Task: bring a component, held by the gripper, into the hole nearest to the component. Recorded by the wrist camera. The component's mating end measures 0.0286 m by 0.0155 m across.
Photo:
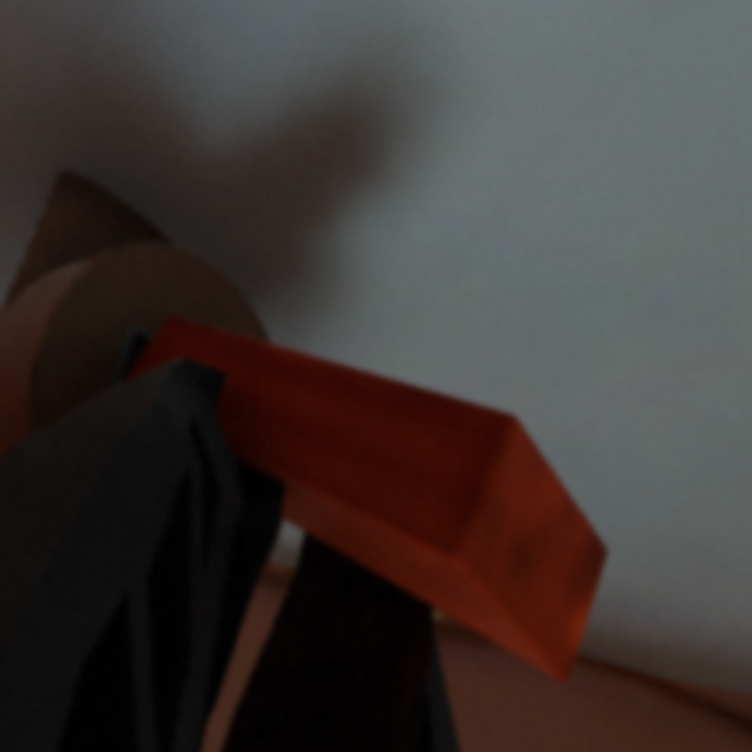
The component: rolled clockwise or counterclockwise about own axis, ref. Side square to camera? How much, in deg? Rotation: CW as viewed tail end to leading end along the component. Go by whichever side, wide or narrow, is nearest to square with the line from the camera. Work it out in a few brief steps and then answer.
Across its leading end, its midline runs from (165, 435) to (214, 360)
Square to the camera, that would run from (173, 441) to (206, 355)
So it's rolled about 17° clockwise
Answer: 17° clockwise
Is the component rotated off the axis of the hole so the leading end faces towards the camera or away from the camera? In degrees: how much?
8° away
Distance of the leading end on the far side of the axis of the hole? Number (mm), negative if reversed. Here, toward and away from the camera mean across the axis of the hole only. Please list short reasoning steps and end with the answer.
Leading end at (190, 397), hole at (182, 415)
Gap along the axis ≈ 3.6 mm
Pushed straight in, it lands at (175, 399)
Its miss has a component of 4.4 px towards the camera
Scale that way ≈ 4.04 px/mm
Offset = 4.4 / 4.04 = 1.1 mm
Answer: -1.1
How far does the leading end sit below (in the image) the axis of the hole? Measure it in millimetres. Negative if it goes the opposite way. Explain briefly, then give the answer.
Leading end at (190, 397), hole at (182, 415)
Gap along the axis ≈ 3.6 mm
Pushed straight in, it lands at (175, 399)
Its miss has a component of 17.4 px up in the image
Scale that way ≈ 6.03 px/mm
Offset = 17.4 / 6.03 = 2.9 mm
Answer: -2.9
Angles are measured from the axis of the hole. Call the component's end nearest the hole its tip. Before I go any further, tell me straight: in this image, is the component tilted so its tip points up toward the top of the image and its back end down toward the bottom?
Yes
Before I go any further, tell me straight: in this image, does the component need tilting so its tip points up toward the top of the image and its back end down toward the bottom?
No
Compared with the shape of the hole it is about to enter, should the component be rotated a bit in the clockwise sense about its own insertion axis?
No
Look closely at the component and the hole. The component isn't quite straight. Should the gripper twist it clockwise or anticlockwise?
anticlockwise
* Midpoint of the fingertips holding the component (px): (329, 420)
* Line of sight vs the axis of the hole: 45°
